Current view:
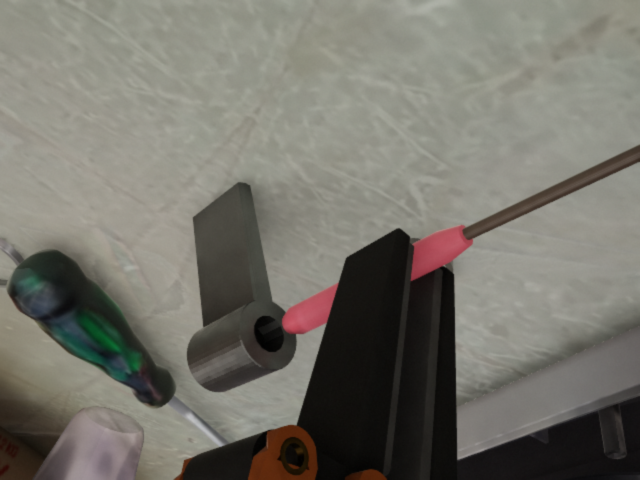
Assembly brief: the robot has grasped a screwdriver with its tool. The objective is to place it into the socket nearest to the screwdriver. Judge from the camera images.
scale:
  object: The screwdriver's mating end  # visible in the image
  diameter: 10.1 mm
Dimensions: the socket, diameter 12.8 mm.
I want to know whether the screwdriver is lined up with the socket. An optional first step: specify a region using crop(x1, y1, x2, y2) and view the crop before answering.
crop(240, 280, 340, 380)
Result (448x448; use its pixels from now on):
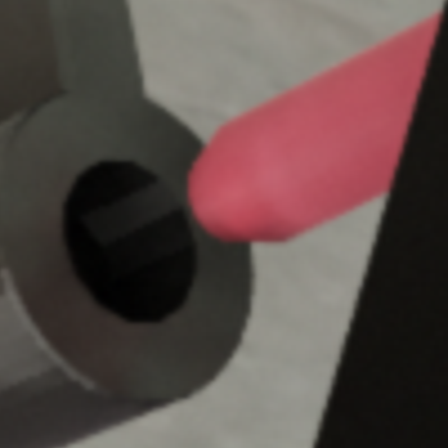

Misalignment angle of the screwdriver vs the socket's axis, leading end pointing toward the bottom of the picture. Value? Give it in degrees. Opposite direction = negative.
+0.2

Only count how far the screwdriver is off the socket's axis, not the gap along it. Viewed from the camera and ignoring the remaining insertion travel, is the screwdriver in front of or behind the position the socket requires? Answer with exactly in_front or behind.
behind

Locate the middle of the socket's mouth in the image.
(130, 240)

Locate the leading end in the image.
(222, 197)

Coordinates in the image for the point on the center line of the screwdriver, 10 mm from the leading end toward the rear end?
(311, 155)

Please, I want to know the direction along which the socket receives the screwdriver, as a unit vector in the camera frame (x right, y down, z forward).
[-0.67, 0.39, 0.62]

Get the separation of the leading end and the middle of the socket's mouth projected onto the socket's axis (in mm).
5.9

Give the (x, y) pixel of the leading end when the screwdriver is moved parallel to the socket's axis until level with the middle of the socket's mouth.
(172, 221)

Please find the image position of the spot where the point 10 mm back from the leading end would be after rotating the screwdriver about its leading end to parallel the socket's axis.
(311, 155)

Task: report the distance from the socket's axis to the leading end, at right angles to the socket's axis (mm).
4.7
